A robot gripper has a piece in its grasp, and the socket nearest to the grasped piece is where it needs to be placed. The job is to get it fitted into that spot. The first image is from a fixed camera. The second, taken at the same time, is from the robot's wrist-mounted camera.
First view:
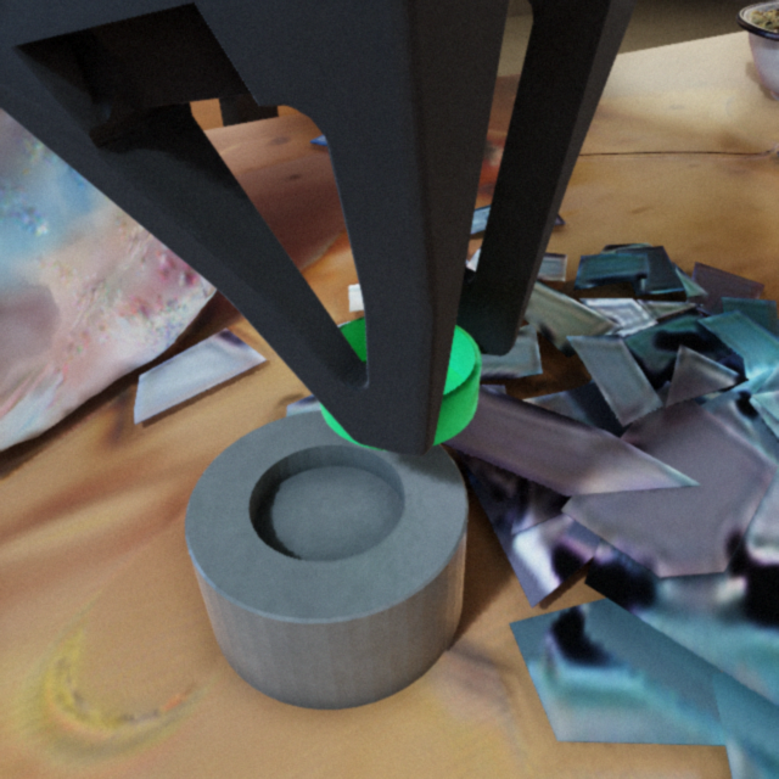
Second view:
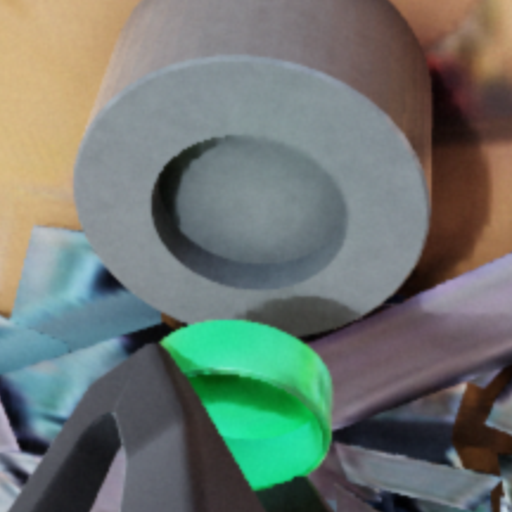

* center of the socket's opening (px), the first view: (327, 498)

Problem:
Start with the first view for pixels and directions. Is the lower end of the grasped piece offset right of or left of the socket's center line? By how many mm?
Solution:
right, 15.1 mm

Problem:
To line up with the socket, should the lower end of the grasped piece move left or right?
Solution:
left
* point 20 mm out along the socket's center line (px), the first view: (318, 423)
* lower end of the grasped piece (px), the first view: (398, 402)
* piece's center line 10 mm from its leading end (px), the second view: (231, 429)

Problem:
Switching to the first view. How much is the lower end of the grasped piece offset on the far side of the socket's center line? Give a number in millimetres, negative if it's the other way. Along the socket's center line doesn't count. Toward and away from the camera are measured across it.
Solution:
4.5

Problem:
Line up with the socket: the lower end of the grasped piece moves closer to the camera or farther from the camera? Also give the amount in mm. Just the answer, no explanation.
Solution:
closer, 4.5 mm
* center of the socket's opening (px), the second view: (248, 218)
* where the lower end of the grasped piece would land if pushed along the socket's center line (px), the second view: (254, 290)
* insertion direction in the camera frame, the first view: [0.03, 0.78, 0.62]
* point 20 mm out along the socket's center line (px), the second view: (232, 309)
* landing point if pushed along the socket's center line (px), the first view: (400, 476)

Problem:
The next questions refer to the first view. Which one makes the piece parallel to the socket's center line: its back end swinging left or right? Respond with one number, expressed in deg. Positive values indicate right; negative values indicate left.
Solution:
0.2
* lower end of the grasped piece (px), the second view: (239, 380)
